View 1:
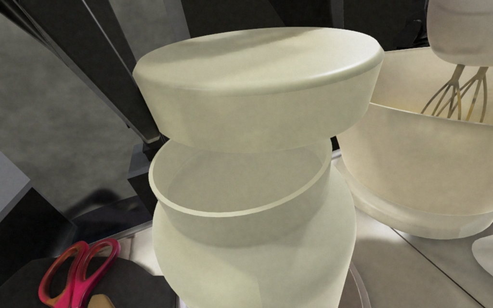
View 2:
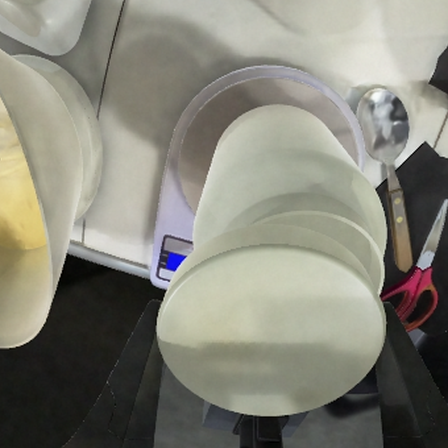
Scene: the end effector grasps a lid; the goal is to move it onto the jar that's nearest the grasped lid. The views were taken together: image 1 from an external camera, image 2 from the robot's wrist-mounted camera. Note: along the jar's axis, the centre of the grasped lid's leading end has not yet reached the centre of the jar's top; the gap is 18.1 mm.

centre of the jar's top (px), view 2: [299, 289]

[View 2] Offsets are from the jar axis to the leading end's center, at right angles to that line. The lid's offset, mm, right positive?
-13 mm

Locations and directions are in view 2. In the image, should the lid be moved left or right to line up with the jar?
Right
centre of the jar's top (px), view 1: [237, 143]
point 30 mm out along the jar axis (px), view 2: [310, 342]
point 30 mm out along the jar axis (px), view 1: [220, 67]
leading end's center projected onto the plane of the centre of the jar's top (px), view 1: [260, 131]
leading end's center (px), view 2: [271, 321]
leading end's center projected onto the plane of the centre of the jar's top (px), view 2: [268, 290]
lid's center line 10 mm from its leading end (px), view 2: [272, 338]

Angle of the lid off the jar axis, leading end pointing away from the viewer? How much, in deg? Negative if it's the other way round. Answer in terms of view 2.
5.2

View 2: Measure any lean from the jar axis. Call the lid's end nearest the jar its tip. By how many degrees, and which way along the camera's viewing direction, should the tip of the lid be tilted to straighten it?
5.2° toward the camera
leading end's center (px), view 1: [254, 90]
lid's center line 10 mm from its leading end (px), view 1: [253, 63]
